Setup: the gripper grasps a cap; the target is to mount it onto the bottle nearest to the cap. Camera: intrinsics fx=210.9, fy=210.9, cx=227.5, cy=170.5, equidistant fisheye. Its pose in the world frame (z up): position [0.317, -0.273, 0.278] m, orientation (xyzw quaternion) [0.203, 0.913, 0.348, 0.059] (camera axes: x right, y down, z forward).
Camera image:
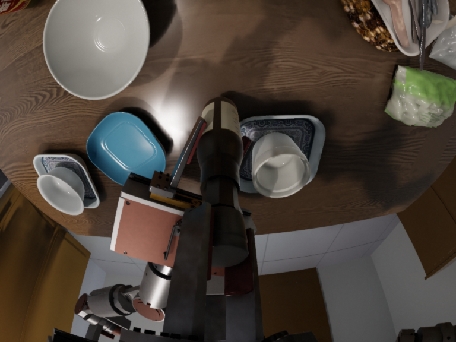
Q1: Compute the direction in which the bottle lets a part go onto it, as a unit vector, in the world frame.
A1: [0.00, 0.00, -1.00]
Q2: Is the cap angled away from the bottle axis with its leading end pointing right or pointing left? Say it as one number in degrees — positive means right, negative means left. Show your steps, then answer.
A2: Leading end at (220, 221)
20 mm back along its center line: (222, 247)
If it were straight, that would be at (220, 248)
The difference has a component of 1.7 px right
At about 1.67 px/mm, that's 1.7 / 1.67 = 1.0 mm
Its tail end leans asin(1.0 / 20) = 3° that way, so its leading end points left
Answer: -3
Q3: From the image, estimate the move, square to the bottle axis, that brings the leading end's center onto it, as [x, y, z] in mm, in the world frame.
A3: [-0.1, 0.3, 0.0]
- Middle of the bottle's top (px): (220, 215)
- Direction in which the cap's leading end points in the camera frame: [-0.09, -0.64, 0.76]
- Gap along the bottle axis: 5.3 mm
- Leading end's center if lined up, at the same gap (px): (220, 221)
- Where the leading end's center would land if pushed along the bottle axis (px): (220, 215)
